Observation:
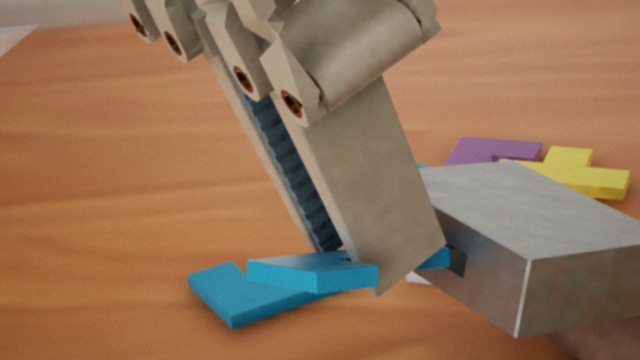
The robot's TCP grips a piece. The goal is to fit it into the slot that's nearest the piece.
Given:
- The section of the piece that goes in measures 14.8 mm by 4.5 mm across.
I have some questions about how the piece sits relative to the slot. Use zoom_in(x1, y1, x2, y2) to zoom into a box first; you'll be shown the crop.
zoom_in(240, 30, 570, 360)
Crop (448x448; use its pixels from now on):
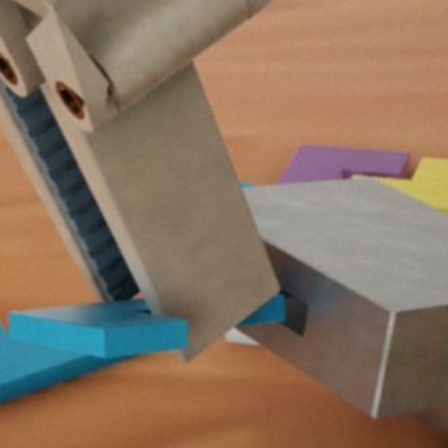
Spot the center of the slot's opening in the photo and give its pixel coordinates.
[276, 303]
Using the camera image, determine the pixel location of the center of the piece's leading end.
[258, 304]
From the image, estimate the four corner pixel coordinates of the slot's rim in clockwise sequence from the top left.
[251, 270], [308, 305], [303, 337], [246, 302]
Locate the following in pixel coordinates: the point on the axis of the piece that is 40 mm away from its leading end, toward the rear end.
[57, 326]
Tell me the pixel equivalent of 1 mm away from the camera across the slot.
3.6
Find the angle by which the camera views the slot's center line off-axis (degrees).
52 deg
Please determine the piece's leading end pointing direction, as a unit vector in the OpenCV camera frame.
[0.85, -0.06, 0.52]
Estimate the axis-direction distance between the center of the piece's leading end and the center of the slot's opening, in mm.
3.9 mm
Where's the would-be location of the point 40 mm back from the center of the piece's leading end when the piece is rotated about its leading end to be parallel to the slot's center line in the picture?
[60, 330]
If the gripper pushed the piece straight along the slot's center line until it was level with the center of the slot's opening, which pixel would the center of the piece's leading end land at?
[276, 302]
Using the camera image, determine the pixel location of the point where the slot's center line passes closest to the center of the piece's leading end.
[259, 305]
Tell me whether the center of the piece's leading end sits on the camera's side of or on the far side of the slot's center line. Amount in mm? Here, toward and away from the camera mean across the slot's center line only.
far side, 0.1 mm
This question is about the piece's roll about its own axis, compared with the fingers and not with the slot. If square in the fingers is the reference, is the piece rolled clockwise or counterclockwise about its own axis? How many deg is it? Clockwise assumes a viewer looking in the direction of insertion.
counterclockwise, 16 deg
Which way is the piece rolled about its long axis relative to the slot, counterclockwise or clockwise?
counterclockwise
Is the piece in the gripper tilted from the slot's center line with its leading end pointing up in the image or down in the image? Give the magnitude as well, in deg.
down, 1 deg
